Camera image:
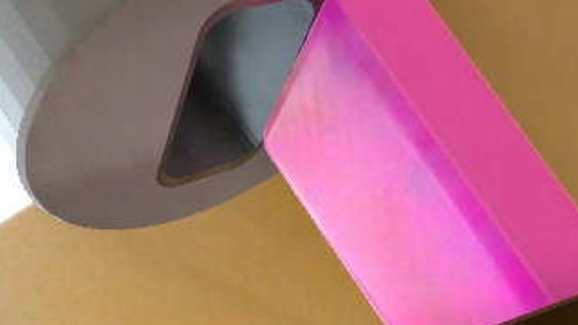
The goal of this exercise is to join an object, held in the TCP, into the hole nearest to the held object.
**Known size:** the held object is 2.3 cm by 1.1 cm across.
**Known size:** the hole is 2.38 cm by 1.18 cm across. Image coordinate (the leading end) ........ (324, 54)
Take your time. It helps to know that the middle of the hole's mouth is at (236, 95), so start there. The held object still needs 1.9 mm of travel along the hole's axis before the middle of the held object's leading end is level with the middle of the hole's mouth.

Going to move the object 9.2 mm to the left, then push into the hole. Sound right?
No. Swing the object's rear end 2° toward the viewer, pivoting on its leading end. Then make that move, and slide it straight in.
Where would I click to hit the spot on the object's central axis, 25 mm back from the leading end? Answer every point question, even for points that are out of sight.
(471, 264)
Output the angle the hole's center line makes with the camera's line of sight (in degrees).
61°
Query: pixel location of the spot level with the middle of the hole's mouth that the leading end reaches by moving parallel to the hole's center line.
(313, 39)
